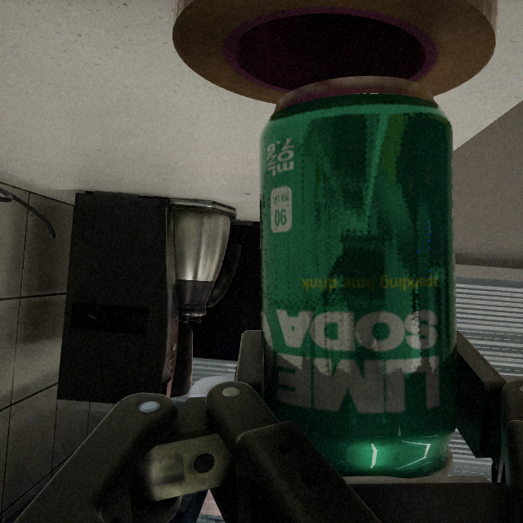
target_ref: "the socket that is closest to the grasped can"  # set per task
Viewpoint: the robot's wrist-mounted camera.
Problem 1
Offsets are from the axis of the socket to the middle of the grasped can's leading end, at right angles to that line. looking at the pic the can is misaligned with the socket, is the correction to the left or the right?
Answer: to the left
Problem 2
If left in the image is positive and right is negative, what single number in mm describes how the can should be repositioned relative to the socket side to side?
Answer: +8.6 mm
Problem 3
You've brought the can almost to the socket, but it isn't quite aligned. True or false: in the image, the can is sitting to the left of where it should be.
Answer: False
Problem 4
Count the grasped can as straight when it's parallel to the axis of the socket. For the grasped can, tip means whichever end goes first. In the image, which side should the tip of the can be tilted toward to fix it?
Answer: Right
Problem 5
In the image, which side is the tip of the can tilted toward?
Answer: Left
